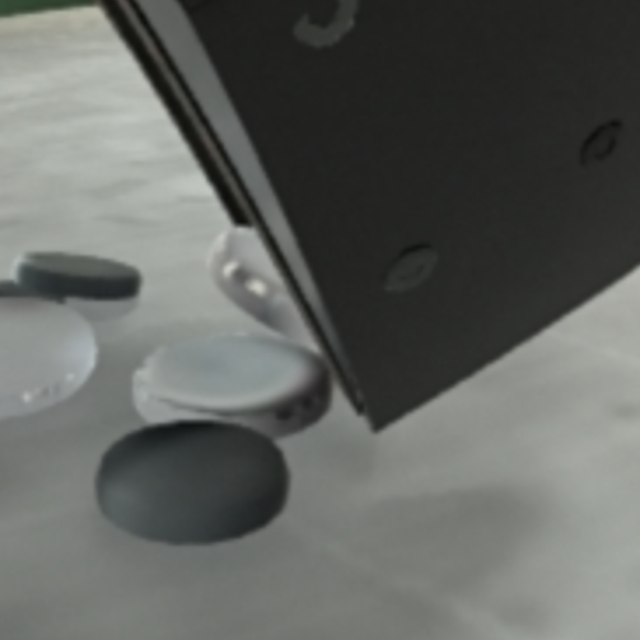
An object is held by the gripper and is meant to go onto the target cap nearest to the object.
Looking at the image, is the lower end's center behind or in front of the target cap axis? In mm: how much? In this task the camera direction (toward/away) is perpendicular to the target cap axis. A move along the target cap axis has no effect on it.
In front, 8.6 mm
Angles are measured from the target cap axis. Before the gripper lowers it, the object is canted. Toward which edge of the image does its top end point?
Right
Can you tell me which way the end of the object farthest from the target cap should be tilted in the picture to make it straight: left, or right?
Left
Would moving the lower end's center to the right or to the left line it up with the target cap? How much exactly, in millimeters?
Left, 7.2 mm
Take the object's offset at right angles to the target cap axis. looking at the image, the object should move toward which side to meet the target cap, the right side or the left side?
the left side
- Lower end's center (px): (313, 307)
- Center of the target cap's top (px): (233, 368)
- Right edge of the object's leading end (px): (416, 351)
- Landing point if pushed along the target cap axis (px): (311, 410)
